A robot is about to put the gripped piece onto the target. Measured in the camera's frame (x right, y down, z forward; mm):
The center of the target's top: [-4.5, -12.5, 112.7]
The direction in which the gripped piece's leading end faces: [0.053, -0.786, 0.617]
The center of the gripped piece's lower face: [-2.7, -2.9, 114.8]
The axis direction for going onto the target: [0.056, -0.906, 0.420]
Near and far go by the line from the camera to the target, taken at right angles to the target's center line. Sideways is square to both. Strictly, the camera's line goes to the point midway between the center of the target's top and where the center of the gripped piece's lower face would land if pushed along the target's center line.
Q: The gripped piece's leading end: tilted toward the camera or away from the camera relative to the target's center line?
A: away
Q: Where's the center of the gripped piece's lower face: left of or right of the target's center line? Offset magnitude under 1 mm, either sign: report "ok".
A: right
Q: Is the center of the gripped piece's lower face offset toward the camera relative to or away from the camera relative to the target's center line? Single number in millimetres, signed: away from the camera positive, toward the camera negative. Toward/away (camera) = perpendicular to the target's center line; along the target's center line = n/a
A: +5.8
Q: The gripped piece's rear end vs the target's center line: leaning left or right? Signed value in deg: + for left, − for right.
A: +1
